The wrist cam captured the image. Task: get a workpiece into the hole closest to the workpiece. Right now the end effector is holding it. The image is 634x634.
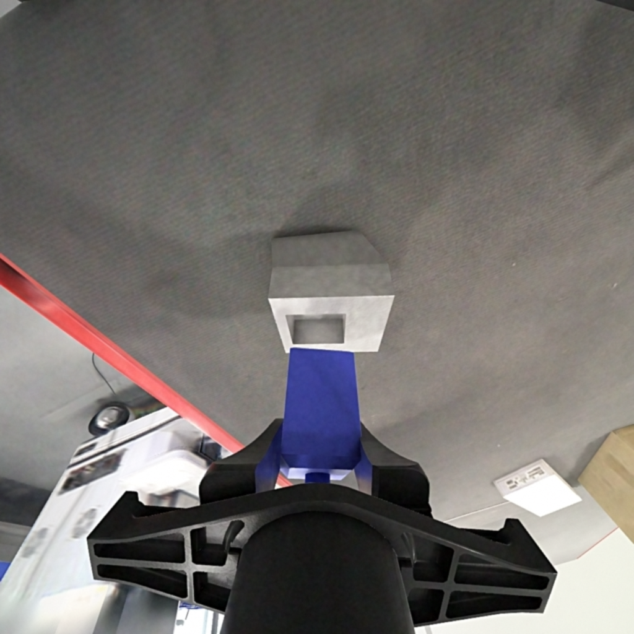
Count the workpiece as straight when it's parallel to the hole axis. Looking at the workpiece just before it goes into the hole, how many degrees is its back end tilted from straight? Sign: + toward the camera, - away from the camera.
+5°
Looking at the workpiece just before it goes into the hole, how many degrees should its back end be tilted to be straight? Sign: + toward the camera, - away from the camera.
-5°
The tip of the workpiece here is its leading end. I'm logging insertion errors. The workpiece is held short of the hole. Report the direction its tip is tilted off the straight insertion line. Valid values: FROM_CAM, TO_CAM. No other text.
FROM_CAM
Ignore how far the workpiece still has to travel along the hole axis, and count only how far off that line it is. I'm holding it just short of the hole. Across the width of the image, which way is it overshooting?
To the right.
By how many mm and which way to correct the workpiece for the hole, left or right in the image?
1 mm left
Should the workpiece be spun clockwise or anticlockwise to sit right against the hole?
anticlockwise
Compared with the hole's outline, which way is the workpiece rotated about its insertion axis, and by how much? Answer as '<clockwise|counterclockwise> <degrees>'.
clockwise 10
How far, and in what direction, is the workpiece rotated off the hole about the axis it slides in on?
10 degrees clockwise
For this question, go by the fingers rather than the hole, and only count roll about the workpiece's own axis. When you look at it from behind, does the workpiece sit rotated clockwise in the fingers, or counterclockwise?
clockwise
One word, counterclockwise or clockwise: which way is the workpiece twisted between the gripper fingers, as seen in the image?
clockwise
